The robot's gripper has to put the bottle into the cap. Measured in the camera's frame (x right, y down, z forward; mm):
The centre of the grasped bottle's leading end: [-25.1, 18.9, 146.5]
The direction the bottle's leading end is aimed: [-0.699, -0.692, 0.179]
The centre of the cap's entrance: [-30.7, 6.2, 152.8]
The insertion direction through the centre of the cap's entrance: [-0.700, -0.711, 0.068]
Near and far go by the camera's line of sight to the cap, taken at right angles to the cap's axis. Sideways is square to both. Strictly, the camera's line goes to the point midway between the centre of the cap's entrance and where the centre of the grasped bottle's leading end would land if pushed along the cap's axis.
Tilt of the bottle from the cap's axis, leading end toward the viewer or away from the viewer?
Away

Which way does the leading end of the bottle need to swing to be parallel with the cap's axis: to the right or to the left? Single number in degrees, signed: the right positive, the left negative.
0

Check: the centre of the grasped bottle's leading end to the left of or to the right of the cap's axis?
Left

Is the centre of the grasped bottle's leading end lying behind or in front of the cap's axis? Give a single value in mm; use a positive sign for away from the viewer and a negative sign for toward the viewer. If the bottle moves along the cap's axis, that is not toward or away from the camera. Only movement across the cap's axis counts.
-4.4
